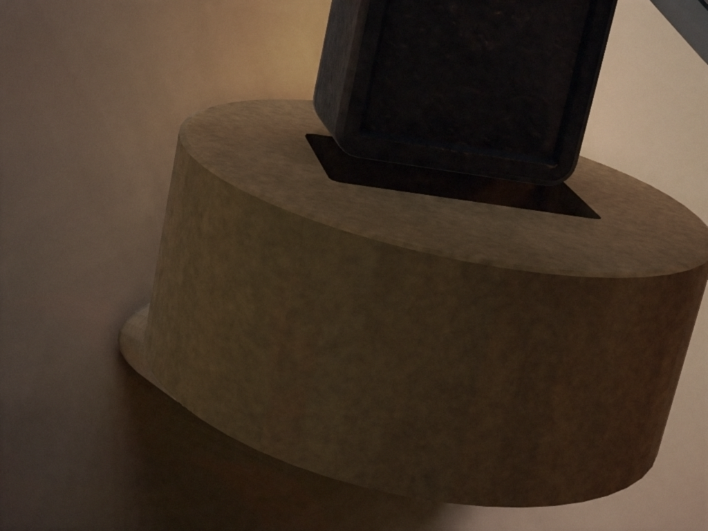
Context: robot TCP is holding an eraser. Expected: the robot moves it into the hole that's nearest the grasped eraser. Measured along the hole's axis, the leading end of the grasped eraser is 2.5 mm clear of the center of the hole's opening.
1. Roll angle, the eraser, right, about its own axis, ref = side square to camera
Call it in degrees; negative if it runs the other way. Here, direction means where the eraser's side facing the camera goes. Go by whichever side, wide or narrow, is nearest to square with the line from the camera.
17
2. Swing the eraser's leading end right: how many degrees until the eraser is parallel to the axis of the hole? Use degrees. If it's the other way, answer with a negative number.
0
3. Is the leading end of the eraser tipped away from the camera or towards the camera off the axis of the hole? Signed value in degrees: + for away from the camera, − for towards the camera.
-1
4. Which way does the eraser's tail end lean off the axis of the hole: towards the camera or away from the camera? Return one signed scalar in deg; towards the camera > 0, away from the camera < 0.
-1
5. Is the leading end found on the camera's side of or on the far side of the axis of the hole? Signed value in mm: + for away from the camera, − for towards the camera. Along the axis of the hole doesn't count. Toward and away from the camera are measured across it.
4.5
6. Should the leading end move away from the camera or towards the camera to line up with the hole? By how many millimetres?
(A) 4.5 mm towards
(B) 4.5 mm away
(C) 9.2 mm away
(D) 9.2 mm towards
A
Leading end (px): (436, 154)
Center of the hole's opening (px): (448, 174)
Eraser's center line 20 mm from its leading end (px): (457, 59)
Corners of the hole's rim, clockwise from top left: (302, 132), (550, 169), (604, 220), (330, 181)
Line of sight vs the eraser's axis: 78°
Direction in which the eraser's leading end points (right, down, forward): [-0.20, 0.94, 0.29]
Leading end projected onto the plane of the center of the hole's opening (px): (434, 166)
